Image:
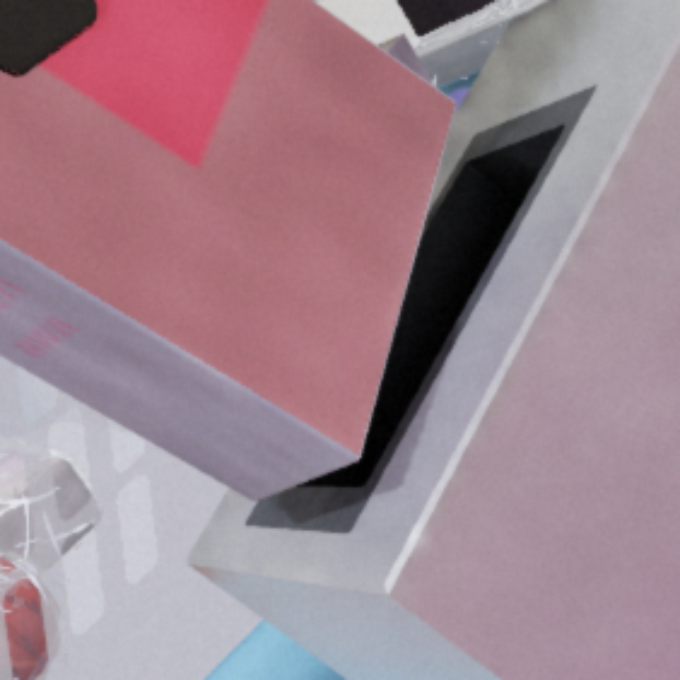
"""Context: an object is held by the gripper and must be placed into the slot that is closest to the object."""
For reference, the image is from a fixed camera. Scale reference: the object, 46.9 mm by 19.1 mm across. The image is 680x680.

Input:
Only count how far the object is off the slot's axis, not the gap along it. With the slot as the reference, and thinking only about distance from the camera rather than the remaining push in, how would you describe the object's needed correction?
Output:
Further from the camera
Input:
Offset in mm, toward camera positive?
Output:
7.4 mm
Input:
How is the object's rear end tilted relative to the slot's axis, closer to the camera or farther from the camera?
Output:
Closer
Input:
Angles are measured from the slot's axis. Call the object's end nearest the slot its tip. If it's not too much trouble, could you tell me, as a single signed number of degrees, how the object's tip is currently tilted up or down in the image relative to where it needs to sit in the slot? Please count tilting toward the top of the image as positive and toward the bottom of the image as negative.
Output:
+5.3°
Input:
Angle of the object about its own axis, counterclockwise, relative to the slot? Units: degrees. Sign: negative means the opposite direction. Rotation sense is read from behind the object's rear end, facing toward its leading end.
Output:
15.4
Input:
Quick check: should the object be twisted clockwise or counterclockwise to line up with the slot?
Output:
clockwise
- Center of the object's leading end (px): [361, 294]
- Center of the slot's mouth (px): [421, 304]
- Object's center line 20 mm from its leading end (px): [214, 199]
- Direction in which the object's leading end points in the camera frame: [0.80, 0.53, 0.28]
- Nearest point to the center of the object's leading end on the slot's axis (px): [364, 257]
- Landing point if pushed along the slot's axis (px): [421, 342]
